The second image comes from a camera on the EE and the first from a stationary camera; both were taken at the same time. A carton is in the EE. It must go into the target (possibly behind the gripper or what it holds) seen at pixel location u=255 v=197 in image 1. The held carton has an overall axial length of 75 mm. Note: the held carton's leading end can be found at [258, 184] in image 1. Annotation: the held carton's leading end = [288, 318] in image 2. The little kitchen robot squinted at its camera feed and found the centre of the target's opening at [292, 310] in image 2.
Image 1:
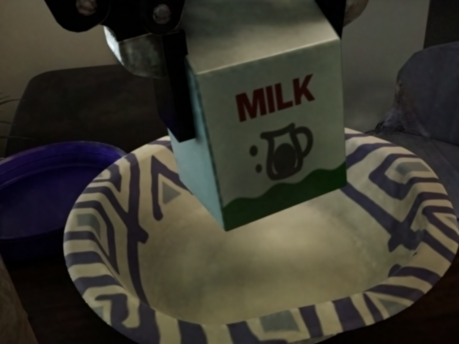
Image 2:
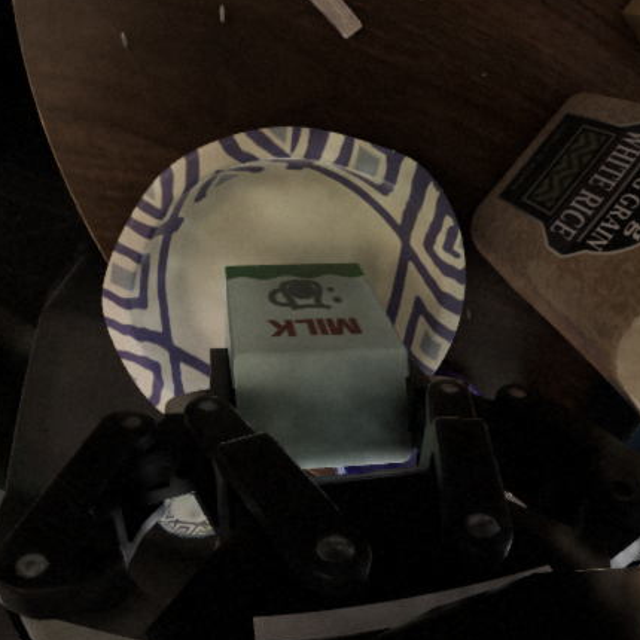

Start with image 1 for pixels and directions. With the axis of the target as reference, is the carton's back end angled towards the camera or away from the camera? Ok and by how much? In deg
4° away
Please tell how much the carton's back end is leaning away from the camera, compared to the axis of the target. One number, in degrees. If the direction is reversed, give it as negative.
4
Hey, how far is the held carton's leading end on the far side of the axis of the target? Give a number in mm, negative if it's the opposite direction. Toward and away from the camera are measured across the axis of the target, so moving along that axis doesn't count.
2.1
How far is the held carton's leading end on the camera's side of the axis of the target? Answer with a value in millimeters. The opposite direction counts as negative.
-2.1
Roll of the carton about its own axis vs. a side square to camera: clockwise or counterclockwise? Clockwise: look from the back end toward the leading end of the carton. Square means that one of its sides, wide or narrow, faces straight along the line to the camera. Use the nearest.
Counterclockwise
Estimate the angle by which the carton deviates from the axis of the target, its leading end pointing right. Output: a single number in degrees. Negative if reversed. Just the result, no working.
5
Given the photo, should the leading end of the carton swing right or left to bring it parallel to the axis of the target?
Left
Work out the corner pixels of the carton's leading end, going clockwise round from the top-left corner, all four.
[180, 182], [281, 147], [349, 188], [226, 236]
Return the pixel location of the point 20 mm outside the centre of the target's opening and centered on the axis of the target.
[253, 154]
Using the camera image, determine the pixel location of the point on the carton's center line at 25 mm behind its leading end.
[250, 127]
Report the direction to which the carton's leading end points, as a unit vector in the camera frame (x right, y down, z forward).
[0.16, 0.88, 0.44]
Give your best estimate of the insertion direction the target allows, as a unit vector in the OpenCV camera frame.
[0.08, 0.85, 0.51]
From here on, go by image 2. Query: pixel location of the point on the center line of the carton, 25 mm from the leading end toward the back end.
[298, 357]
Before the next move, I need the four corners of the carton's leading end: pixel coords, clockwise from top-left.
[223, 263], [357, 261], [342, 365], [225, 370]
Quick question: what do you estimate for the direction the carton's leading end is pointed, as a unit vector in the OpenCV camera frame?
[-0.05, -0.56, 0.82]
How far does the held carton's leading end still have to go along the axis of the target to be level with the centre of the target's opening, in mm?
4.6 mm
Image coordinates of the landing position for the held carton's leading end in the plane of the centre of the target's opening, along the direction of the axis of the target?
[286, 313]
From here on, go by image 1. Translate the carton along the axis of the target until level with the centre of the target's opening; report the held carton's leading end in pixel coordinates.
[259, 194]
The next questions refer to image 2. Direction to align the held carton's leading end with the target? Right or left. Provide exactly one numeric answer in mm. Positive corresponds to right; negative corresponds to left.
2.4
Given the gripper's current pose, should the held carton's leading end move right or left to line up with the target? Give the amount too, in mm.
2.4 mm right
